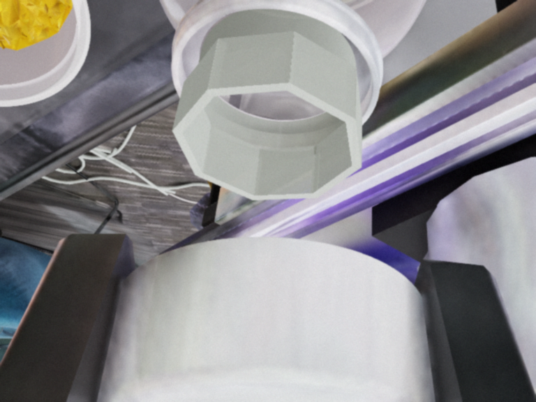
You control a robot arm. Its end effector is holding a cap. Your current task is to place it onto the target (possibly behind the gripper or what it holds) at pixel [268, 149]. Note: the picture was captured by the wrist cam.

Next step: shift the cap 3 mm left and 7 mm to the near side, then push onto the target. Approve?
No. That move goes the wrong way. Tilt the cap's back end 4 deg left and 4 deg to the far side, pivoting on its leading end. Move the cap 3 mm left and 7 mm to the far side. Then slide it straight on.
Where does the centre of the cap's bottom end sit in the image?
(270, 319)
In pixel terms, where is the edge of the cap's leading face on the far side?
(262, 375)
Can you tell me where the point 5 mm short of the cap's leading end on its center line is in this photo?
(268, 362)
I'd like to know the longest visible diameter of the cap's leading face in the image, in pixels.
309
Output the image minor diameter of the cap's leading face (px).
140
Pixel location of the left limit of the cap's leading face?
(117, 310)
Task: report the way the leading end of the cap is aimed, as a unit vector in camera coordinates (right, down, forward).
[0.03, -0.80, 0.60]
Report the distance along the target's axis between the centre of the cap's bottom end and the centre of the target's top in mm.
30 mm
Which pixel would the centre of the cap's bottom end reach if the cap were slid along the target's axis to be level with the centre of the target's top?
(290, 121)
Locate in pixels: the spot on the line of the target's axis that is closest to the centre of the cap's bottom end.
(244, 338)
